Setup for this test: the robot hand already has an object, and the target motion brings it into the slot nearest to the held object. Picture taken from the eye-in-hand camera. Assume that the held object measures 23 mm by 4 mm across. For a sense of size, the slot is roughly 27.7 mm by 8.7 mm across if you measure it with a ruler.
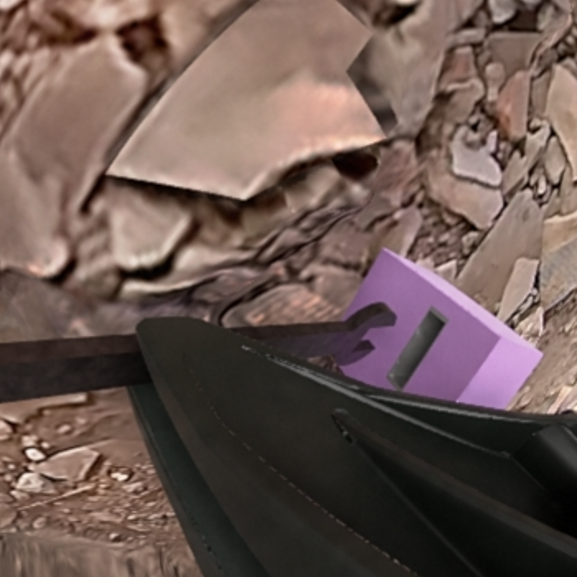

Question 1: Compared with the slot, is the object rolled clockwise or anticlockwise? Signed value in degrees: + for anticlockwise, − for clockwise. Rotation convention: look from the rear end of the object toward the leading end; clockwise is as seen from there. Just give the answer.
-11

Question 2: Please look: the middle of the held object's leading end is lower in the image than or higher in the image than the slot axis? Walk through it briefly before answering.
Leading end at [381, 332], slot at [415, 350]
Gap along the axis ≈ 15.2 mm
Pushed straight in, it lands at [411, 341]
Its miss has a component of 7.6 px toward the top of the picture
Scale that way ≈ 2.9 px/mm
Offset = 7.6 / 2.9 = 2.6 mm
Answer: Higher

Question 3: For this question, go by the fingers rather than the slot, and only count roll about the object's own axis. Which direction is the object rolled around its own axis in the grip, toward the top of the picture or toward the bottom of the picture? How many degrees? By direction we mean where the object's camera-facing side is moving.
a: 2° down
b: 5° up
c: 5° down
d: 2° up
c

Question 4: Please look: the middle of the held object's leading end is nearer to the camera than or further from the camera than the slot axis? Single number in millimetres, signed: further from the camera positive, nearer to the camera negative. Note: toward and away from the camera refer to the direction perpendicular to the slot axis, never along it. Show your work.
Leading end at [381, 332], slot at [415, 350]
Gap along the axis ≈ 15.2 mm
Pushed straight in, it lands at [411, 341]
Its miss has a component of 6.6 px further from the camera
Scale that way ≈ 2.2 px/mm
Offset = 6.6 / 2.2 = 3.0 mm
Answer: 3.0

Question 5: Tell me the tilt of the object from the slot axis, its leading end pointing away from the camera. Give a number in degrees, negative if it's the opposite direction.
15

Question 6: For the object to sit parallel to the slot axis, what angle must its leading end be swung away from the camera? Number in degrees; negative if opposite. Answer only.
-15

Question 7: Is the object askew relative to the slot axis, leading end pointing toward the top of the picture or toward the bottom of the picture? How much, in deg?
Up, 12°
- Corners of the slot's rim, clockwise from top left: [429, 310], [445, 323], [401, 389], [388, 374]
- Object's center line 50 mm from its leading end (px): [256, 346]
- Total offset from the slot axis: 4.0 mm
